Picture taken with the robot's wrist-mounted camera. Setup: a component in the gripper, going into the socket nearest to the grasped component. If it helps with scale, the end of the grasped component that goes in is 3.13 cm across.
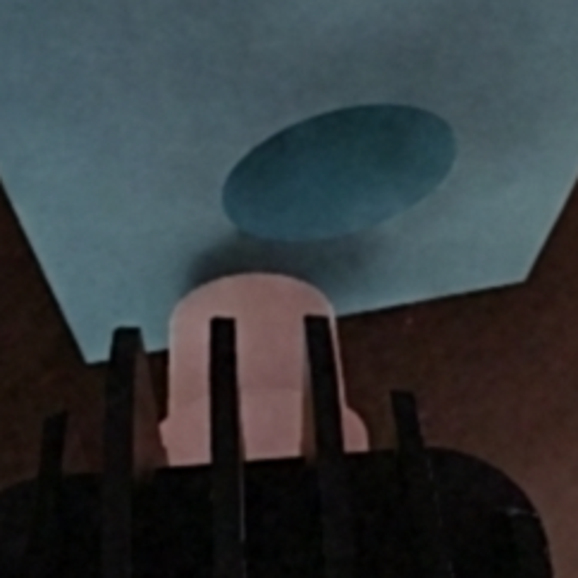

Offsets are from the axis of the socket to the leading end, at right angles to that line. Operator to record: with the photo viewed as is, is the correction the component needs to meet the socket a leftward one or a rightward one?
Rightward
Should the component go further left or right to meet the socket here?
right
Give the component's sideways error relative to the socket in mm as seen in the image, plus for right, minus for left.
-15.9 mm
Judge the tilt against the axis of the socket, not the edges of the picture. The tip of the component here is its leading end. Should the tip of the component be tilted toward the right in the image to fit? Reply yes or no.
no
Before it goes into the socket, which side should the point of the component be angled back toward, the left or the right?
It should be angled back toward the left.
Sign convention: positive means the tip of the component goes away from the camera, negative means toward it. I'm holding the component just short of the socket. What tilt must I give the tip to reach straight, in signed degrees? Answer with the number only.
-9.5
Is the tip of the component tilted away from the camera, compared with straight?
Yes
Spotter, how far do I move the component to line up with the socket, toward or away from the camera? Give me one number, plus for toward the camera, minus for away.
+17.2 mm
